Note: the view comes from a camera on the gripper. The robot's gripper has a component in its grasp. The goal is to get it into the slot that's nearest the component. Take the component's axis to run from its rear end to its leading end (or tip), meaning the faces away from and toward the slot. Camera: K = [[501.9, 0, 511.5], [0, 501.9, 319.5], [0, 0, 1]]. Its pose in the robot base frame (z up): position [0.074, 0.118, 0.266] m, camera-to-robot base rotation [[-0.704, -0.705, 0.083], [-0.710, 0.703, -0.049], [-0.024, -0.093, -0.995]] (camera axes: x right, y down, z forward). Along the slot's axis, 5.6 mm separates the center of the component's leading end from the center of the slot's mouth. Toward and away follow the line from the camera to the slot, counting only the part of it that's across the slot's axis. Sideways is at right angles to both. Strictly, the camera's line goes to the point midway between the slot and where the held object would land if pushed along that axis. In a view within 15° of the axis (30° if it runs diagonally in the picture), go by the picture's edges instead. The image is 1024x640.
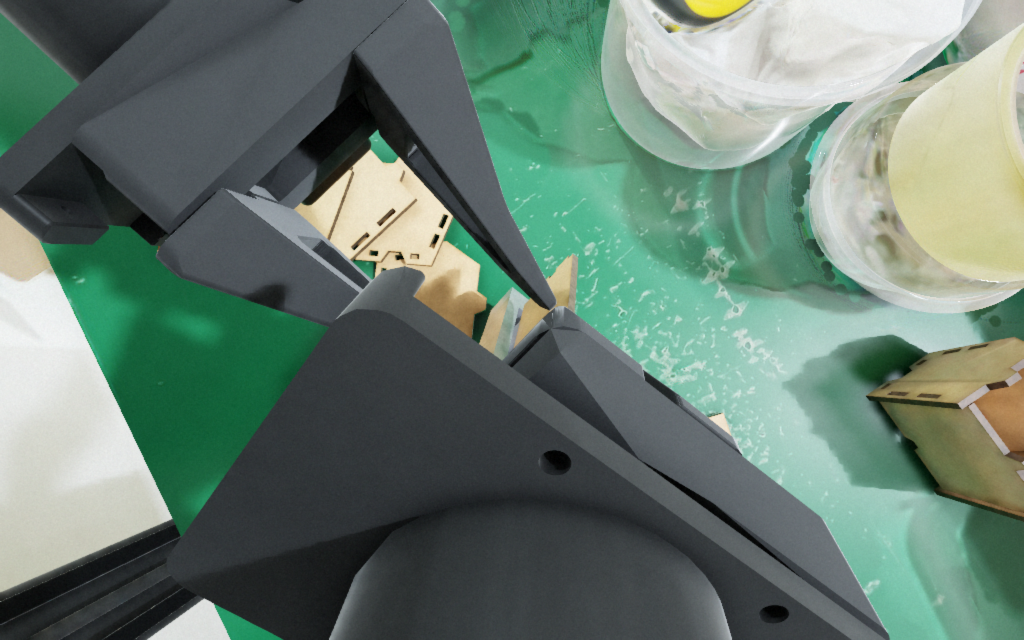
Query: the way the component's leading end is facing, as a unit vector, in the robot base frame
[0.02, 0.85, -0.52]

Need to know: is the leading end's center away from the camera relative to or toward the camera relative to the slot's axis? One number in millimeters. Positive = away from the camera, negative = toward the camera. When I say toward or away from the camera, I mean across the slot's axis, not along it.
-6.9

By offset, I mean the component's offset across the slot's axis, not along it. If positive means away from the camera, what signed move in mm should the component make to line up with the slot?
+6.9 mm

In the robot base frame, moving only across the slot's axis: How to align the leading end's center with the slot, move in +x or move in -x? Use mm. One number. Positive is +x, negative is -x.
0.3

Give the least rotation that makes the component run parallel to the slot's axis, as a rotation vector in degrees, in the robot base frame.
[3, 0, 1]

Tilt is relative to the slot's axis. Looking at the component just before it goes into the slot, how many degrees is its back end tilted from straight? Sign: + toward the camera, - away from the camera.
+3°

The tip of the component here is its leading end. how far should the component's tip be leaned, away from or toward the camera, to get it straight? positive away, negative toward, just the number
-3°
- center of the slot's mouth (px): (515, 344)
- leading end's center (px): (518, 340)
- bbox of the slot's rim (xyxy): [500, 307, 527, 392]
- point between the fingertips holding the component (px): (551, 328)
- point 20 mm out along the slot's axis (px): (548, 310)
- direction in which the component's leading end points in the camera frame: [-0.61, 0.64, 0.48]
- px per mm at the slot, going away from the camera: 1.1
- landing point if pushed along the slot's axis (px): (509, 350)
